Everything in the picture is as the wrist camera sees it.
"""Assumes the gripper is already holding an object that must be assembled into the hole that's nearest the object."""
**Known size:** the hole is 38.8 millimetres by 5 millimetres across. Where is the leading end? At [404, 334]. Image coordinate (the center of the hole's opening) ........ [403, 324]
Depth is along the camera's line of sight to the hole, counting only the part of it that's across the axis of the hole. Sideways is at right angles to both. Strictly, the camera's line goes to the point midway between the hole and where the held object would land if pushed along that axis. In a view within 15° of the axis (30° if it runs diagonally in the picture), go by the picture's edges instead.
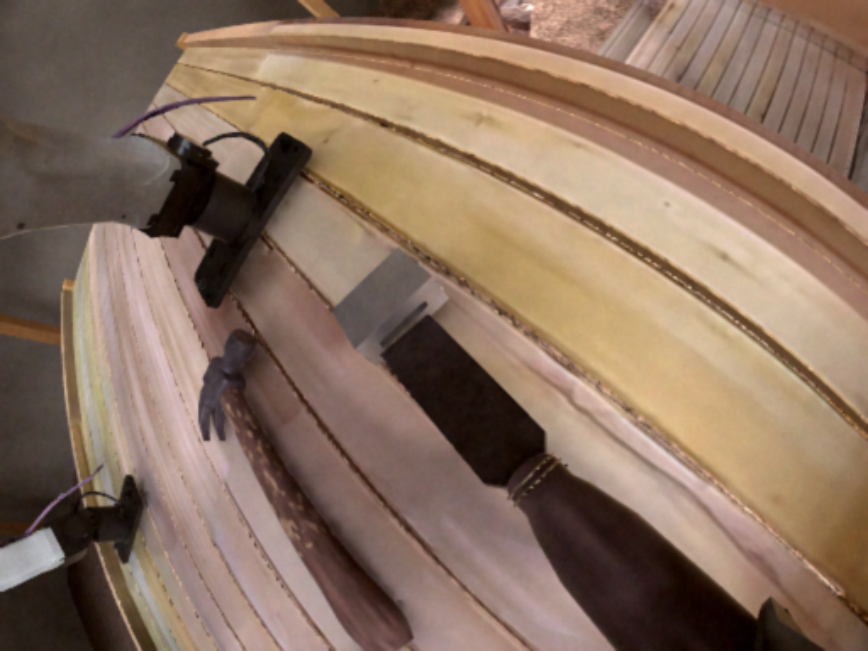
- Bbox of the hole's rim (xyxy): [377, 299, 429, 349]
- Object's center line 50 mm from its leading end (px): [447, 383]
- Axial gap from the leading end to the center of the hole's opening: 4.1 mm
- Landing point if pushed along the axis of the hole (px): [401, 331]
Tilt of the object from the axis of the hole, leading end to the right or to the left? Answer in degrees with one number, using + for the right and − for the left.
-1
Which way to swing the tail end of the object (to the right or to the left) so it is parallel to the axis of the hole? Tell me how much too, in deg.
Left, 1 degree
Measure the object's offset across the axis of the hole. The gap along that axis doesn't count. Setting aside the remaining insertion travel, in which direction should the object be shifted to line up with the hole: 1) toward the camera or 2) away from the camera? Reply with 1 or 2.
1
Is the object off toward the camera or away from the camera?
away from the camera
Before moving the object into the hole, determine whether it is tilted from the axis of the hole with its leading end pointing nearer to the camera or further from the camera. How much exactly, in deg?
0 degrees
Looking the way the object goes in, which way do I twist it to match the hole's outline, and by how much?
Counterclockwise, 5°
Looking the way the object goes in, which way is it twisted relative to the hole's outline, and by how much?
Clockwise, 5°
